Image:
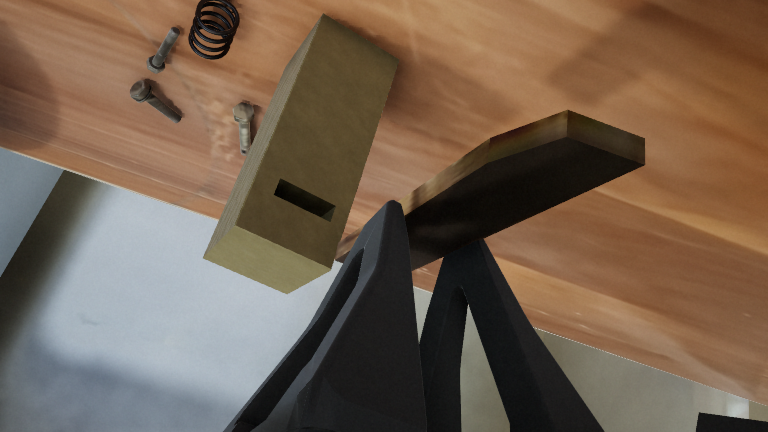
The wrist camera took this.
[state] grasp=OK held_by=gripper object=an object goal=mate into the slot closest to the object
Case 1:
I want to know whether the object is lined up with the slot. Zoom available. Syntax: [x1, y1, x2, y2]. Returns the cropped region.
[170, 92, 510, 432]
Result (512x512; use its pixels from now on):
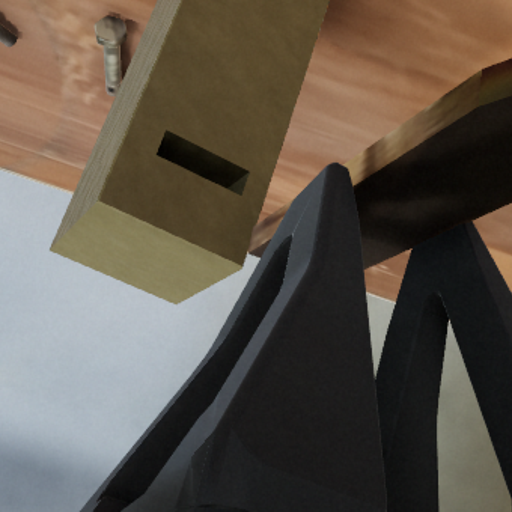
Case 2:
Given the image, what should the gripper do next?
Roll the object 6° clockwise, as seen from its rear end. Move the object 14.0 mm left and 24.2 mm up in the image. Then guide it straight in.
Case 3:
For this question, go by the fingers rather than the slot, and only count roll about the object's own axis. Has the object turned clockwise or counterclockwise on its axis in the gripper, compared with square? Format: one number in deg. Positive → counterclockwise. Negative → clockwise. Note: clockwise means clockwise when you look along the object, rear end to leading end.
6
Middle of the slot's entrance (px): [204, 163]
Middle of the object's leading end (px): [293, 256]
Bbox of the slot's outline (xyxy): [156, 129, 250, 196]
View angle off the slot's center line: 29°
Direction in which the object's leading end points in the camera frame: [-0.47, 0.31, 0.83]
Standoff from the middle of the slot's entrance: 17.7 mm
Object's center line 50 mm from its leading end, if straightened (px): [430, 185]
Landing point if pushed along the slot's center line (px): [258, 274]
